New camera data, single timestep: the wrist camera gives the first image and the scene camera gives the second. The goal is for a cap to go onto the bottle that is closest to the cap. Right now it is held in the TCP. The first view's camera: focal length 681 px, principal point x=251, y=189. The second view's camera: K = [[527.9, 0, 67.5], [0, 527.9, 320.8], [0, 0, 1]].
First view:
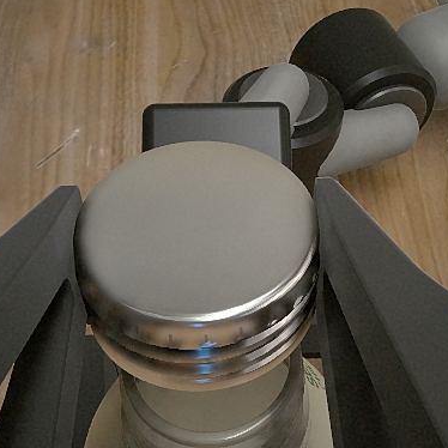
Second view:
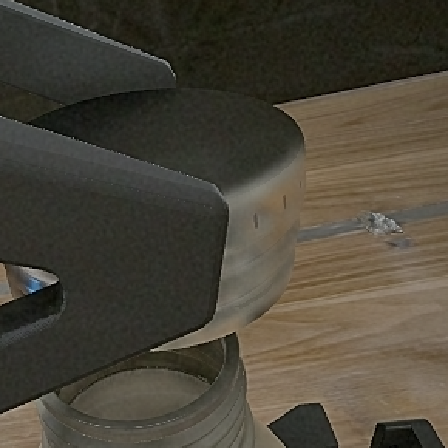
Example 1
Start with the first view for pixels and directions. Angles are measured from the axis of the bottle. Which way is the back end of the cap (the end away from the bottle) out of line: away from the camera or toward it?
Away from the camera
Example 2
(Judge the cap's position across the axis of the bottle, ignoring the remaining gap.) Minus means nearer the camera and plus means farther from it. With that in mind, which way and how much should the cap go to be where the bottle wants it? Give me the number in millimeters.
-3.8 mm
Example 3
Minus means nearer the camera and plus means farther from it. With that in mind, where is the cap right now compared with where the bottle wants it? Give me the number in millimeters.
+3.8 mm
